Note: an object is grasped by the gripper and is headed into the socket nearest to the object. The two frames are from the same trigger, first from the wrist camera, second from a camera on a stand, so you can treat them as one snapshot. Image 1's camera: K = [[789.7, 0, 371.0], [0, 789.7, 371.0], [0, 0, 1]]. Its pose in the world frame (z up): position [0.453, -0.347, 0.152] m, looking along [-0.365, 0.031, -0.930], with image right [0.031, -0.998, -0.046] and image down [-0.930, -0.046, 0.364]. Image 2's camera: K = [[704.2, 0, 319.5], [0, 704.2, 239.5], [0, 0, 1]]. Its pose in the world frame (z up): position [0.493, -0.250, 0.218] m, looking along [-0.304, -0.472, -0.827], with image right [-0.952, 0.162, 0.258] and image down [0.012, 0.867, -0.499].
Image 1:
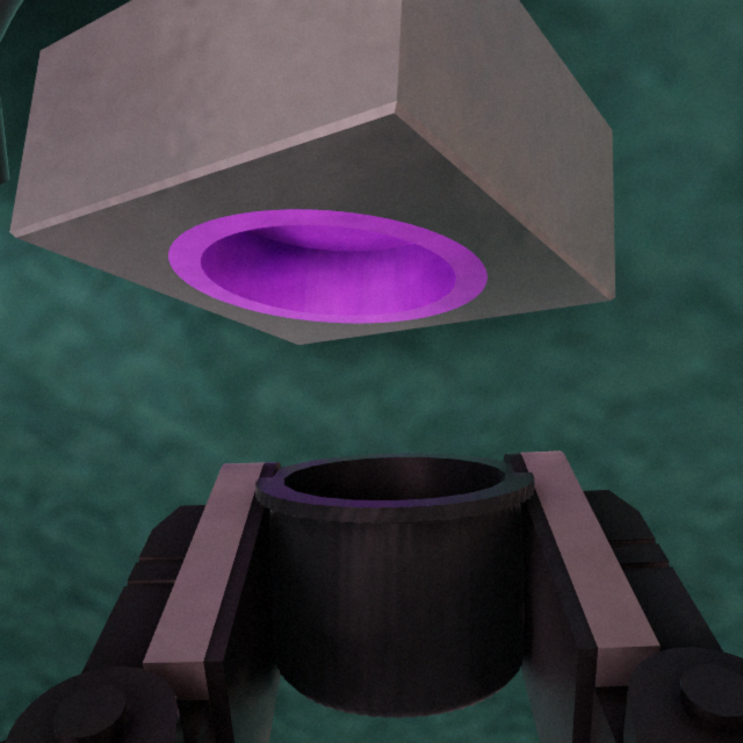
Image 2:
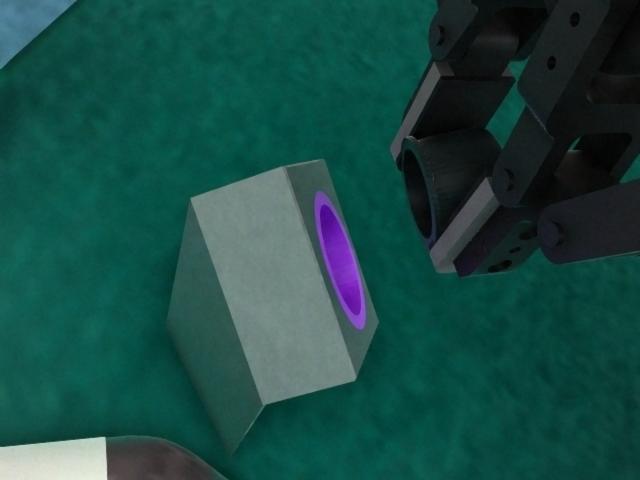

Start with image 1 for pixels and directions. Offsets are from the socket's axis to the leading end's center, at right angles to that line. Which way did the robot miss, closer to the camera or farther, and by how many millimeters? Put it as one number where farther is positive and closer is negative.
-5.9 mm
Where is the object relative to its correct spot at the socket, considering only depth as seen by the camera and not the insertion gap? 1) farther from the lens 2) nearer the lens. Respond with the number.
2
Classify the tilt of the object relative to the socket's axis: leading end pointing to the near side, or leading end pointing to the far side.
near side
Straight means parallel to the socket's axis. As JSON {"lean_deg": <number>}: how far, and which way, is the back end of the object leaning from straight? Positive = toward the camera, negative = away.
{"lean_deg": -17}
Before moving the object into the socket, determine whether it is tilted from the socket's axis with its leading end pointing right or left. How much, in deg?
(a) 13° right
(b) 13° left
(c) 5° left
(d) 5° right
c
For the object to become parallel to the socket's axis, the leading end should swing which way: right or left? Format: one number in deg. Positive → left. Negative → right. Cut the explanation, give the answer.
-5
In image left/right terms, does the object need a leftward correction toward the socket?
Yes
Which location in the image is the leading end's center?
(394, 475)
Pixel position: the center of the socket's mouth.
(329, 277)
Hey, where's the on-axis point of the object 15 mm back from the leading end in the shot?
(397, 603)
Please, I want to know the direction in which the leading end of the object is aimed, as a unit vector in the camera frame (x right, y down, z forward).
[-0.03, -1.00, -0.06]
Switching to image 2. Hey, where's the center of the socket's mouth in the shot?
(341, 259)
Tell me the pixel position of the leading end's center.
(417, 194)
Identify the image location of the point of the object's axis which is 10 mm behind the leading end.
(452, 186)
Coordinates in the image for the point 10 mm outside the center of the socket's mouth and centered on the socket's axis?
(374, 249)
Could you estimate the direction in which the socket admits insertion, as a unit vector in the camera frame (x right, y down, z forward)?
[-0.93, 0.29, 0.22]
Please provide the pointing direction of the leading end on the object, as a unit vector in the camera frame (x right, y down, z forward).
[-0.97, 0.23, -0.07]
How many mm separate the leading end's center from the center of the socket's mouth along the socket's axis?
25.8 mm
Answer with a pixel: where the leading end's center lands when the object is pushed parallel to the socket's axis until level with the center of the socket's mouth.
(329, 222)
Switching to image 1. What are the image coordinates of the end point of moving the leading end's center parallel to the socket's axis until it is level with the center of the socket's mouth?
(403, 265)
